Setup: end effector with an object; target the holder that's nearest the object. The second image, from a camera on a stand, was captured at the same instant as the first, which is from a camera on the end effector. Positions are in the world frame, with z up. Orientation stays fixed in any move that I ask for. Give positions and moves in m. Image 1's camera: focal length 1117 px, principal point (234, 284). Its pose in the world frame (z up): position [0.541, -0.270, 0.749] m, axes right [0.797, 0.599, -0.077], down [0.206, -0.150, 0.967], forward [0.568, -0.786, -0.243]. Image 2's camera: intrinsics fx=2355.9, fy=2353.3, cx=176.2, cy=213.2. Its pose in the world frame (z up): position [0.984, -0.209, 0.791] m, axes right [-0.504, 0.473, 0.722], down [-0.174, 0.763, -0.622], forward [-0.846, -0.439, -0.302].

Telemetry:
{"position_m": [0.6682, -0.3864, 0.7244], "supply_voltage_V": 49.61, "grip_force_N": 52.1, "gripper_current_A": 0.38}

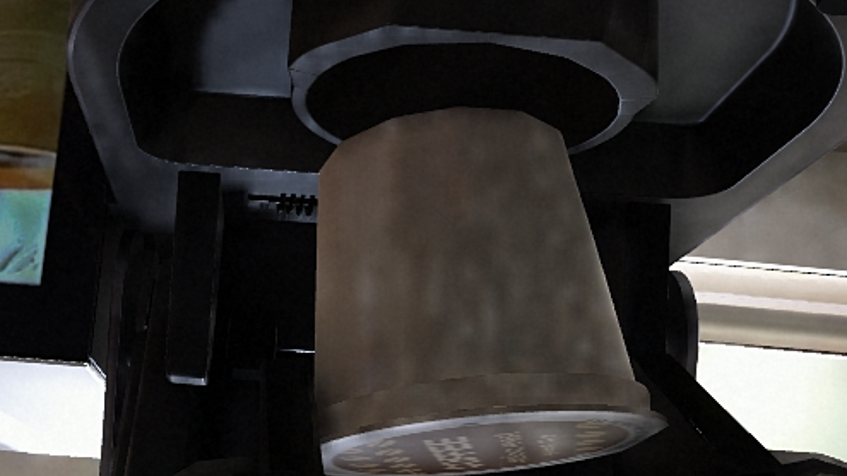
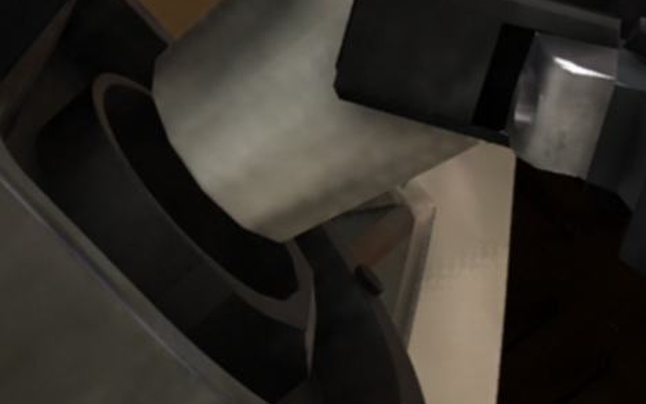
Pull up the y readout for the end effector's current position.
-0.3864 m

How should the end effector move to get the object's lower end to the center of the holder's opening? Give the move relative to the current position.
[0.0002, 0.0033, -0.0076]
